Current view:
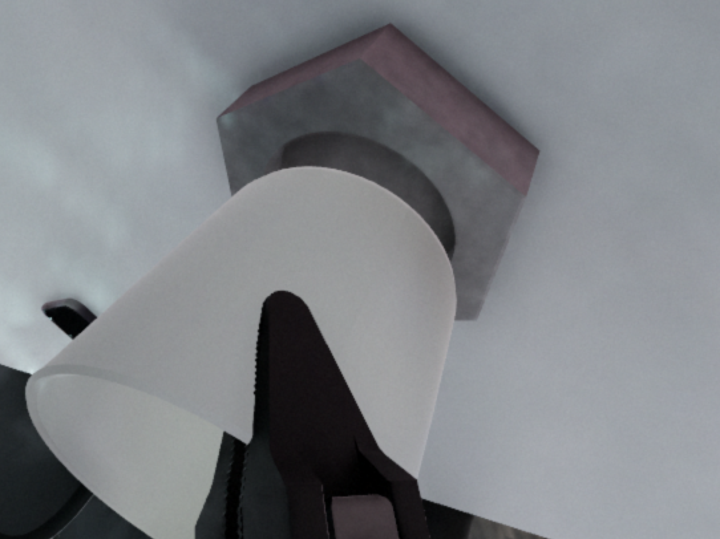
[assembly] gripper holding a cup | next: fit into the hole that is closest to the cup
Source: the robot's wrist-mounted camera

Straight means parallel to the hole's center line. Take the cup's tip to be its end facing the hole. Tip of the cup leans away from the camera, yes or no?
Yes
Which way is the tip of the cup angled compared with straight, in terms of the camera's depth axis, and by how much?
Away from the camera, 9°
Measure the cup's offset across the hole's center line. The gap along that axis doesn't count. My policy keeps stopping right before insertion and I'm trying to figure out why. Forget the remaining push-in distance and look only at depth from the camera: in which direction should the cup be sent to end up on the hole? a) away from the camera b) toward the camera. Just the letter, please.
a
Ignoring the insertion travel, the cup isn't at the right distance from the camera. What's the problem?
It's too close to the camera.
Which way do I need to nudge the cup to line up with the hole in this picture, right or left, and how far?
Left, 3.5 mm
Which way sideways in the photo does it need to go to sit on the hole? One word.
left
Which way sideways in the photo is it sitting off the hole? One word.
right
